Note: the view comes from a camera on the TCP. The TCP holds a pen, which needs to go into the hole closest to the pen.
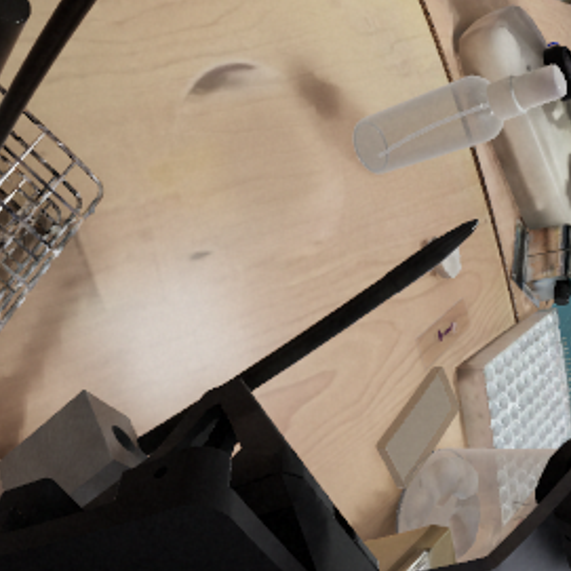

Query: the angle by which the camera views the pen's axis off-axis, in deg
72
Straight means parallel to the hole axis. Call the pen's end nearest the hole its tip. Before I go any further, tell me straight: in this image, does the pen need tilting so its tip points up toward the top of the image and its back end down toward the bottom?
No
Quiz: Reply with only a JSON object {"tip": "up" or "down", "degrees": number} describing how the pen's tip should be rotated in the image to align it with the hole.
{"tip": "down", "degrees": 8}
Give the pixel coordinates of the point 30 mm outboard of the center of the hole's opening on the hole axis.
[188, 385]
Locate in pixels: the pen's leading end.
[142, 447]
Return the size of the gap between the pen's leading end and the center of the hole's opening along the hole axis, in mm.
1.0
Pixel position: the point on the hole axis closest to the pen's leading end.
[125, 437]
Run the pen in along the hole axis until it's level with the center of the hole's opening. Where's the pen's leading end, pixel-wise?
[140, 449]
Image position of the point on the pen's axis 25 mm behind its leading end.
[200, 412]
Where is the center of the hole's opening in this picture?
[123, 439]
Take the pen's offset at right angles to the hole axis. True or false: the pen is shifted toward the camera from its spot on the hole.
False
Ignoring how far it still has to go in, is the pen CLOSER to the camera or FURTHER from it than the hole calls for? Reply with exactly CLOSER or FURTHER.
FURTHER
